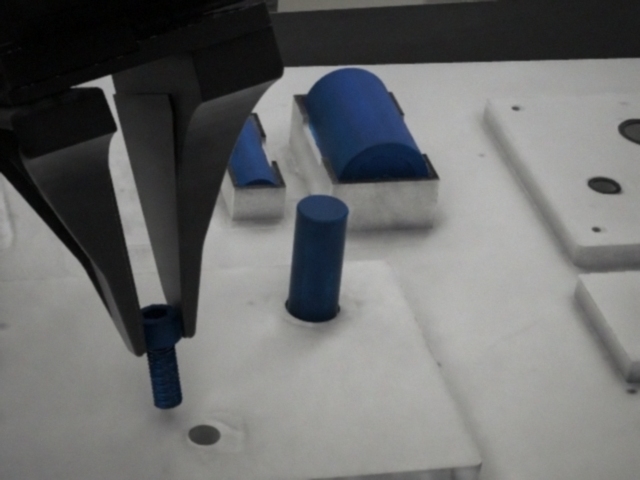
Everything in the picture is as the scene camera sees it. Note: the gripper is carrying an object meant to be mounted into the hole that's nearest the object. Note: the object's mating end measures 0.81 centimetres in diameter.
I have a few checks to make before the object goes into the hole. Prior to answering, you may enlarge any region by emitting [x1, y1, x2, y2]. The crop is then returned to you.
[100, 300, 270, 470]
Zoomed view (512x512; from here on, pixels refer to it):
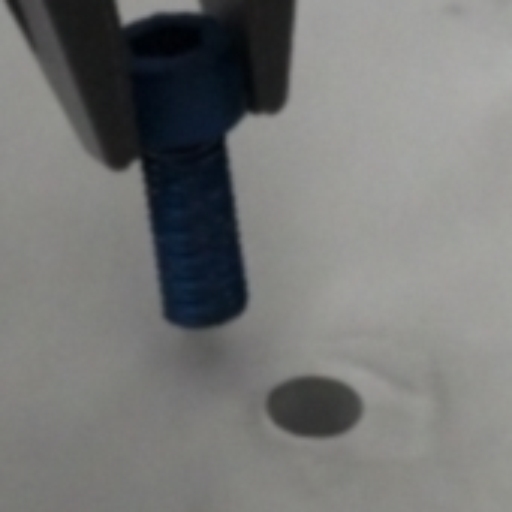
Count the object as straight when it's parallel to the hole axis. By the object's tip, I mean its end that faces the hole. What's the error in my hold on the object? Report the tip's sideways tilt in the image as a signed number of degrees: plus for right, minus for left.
10°
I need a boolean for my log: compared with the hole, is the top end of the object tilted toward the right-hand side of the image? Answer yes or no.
no
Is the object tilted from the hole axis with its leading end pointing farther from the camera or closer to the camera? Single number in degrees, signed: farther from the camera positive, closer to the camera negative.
-9
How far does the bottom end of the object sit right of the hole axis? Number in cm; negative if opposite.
-1.05
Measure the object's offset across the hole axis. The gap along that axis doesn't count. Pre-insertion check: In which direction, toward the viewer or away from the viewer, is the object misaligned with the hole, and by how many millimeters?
Away from the viewer, 7.7 mm
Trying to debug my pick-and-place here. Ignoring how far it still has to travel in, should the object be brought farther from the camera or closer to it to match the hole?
Closer
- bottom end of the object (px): (206, 309)
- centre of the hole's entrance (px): (314, 405)
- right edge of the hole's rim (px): (362, 408)
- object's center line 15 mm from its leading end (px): (186, 168)
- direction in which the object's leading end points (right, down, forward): [0.09, 0.91, 0.40]
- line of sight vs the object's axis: 61 degrees
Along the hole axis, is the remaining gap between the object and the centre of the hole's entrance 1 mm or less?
no
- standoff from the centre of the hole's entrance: 0.46 cm
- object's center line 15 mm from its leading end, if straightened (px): (212, 181)
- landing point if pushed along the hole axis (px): (204, 348)
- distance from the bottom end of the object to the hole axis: 1.31 cm
